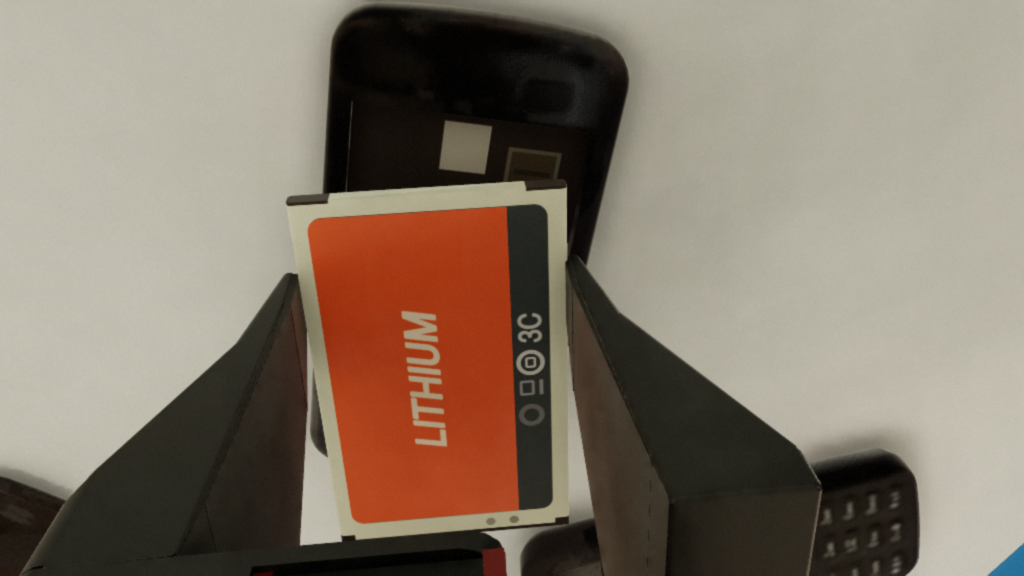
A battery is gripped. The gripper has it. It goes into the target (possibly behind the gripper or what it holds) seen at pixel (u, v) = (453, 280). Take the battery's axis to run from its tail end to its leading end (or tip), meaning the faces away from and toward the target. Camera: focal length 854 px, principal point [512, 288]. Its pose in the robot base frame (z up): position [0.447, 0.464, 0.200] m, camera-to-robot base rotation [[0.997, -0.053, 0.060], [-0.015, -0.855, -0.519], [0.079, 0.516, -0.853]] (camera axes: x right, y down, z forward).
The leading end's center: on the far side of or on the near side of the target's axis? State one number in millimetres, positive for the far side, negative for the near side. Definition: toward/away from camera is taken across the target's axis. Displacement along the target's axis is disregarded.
3.2

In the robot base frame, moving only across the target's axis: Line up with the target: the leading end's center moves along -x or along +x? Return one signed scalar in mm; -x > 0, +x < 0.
-3.0

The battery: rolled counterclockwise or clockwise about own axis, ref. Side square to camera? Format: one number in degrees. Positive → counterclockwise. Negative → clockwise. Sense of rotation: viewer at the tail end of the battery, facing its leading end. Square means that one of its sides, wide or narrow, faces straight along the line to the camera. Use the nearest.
3

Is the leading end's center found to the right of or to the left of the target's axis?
left

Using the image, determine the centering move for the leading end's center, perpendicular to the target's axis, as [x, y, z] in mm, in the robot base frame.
[3.0, 3.1, 0.0]

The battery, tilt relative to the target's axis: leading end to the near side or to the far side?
far side

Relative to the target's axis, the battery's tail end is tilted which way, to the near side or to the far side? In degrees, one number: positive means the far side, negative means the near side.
-5

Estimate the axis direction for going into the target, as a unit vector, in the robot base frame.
[0.00, 0.00, -1.00]

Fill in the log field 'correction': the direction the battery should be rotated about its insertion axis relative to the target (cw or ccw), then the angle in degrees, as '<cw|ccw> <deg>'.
cw 11

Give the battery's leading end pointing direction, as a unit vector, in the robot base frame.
[-0.01, -0.08, -1.00]
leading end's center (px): [443, 372]
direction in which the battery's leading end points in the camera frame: [-0.09, -0.45, 0.89]
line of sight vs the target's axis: 31°
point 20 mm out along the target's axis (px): [454, 324]
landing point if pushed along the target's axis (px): [442, 292]
